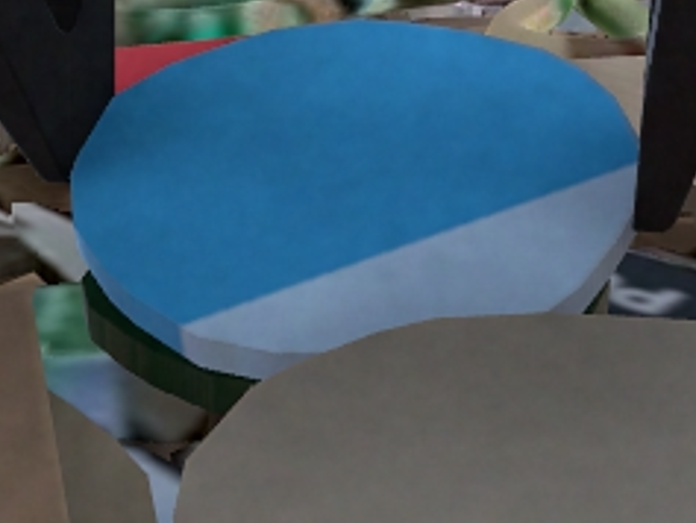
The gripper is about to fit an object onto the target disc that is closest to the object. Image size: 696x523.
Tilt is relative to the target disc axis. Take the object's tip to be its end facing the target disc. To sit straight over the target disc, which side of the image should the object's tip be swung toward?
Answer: Left

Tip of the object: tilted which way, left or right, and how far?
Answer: 3° to the right

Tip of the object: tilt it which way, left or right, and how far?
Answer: 3° to the left

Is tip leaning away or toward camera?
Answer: away

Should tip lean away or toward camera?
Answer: toward
